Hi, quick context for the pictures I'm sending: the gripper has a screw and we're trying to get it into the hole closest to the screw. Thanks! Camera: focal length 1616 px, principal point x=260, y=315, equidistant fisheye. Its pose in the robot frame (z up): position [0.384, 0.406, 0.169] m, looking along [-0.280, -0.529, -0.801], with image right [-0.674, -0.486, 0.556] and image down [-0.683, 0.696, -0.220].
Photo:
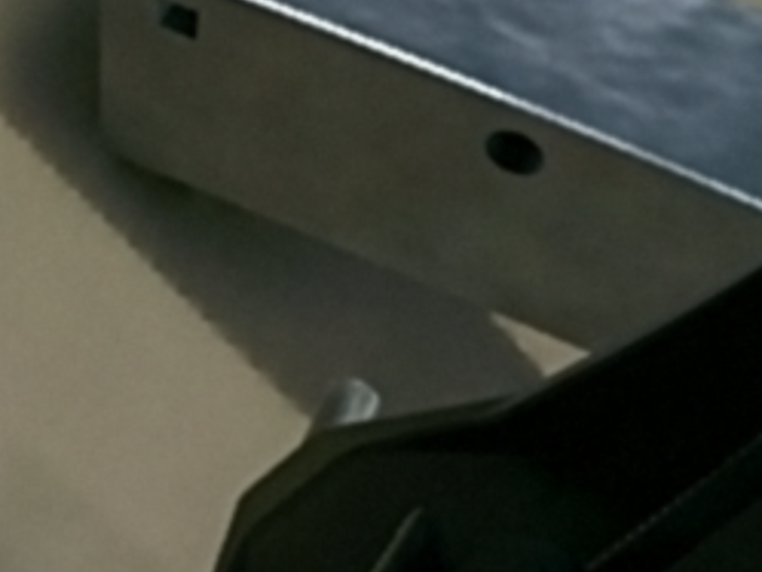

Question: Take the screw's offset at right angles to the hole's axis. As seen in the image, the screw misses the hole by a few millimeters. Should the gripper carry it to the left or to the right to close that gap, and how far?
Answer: To the right, 4.1 mm
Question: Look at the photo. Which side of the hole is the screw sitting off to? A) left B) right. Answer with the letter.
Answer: A
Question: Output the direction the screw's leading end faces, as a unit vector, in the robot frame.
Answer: [0.08, -1.00, 0.00]
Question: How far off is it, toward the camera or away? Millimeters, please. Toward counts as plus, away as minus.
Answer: -4.3 mm
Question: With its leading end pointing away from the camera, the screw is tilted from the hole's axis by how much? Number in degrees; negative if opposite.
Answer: 1
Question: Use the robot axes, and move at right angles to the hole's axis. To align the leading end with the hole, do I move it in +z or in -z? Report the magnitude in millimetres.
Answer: +z, 5.8 mm
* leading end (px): x=358, y=391
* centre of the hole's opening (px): x=514, y=153
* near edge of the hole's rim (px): x=523, y=134
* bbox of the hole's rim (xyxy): [484, 130, 544, 175]
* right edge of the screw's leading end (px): x=382, y=403
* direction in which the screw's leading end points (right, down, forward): [0.43, -0.75, 0.50]
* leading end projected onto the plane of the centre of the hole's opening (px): x=469, y=159
